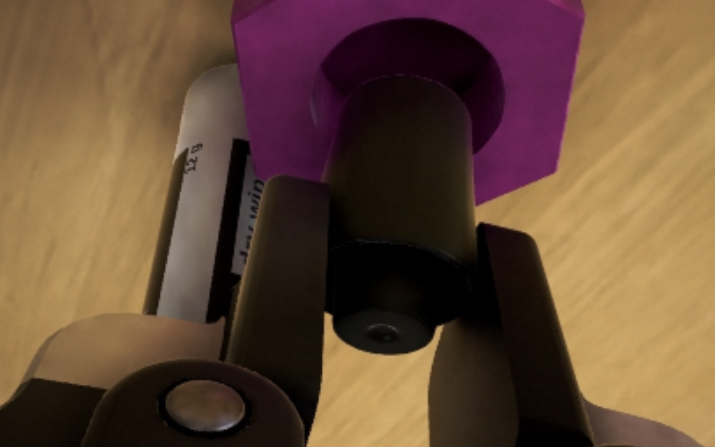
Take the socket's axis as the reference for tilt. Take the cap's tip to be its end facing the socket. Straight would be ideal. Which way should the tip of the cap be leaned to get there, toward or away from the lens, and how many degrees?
Away from the lens, 11°

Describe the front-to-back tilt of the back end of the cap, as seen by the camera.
Leaning away from the camera

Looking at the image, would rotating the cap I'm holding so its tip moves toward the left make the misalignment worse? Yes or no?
No

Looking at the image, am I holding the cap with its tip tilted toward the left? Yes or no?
No
